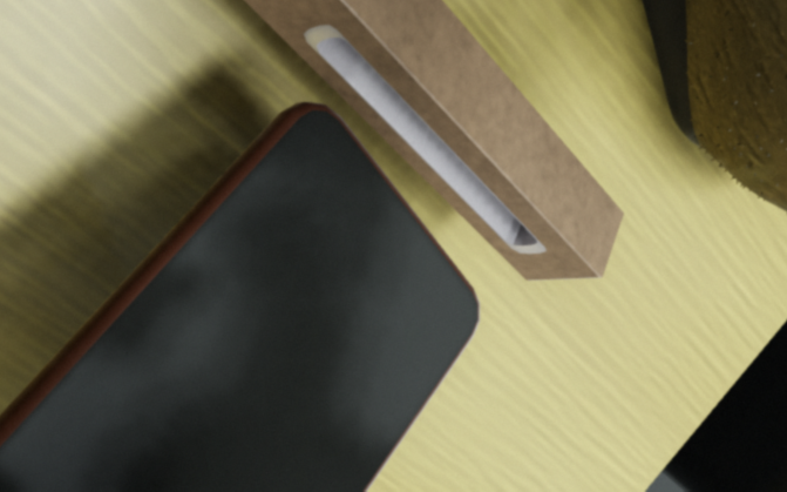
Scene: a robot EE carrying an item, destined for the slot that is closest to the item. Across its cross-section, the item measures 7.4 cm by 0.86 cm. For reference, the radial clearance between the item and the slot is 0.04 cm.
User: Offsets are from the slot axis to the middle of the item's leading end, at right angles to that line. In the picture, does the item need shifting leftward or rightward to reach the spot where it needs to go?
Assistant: It needs shifting rightward.
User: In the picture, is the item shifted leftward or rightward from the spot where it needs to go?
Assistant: It's shifted leftward.
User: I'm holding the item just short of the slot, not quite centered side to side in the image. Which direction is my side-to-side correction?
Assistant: Rightward.
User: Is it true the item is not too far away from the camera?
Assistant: No
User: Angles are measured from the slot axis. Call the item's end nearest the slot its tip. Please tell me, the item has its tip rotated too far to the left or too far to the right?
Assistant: Too far to the right.
